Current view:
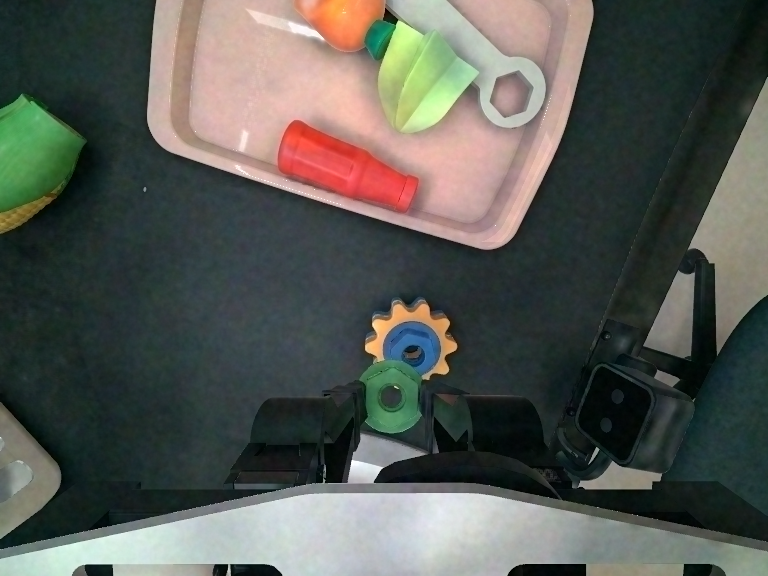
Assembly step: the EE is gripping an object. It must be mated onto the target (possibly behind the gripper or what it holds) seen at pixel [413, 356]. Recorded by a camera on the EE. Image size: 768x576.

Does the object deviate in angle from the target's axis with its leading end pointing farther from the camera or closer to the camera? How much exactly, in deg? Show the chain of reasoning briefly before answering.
If it were straight, the object would be seen about 26° from end-on
It's seen about 4° from end-on
Its back end leans 26 - 4 = 22° closer to the camera, so its leading end points farther from the camera
Answer: farther, 22°
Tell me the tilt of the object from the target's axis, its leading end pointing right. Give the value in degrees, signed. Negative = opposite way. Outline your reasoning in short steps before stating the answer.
Leading end at [391, 395]
10 mm back along its center line: [391, 397]
If it were straight, that would be at [391, 405]
The difference has a component of 1.1 px right
At about 2.17 px/mm, that's 1.1 / 2.17 = 0.5 mm
Its back end leans asin(0.5 / 10) = 3° that way, so its leading end points left
Answer: -3
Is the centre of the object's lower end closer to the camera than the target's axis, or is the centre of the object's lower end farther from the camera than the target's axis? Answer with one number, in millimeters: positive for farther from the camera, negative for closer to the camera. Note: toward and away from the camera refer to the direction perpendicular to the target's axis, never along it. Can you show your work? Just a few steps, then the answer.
Leading end at [391, 395], target at [413, 356]
Gap along the axis ≈ 29.8 mm
Pushed straight on, it lands at [389, 371]
Its miss has a component of 11.2 px farther from the camera
Scale that way ≈ 1.69 px/mm
Offset = 11.2 / 1.69 = 6.6 mm
Answer: +6.6
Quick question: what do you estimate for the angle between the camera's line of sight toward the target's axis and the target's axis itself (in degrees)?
21°
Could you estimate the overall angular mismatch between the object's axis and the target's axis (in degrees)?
22°
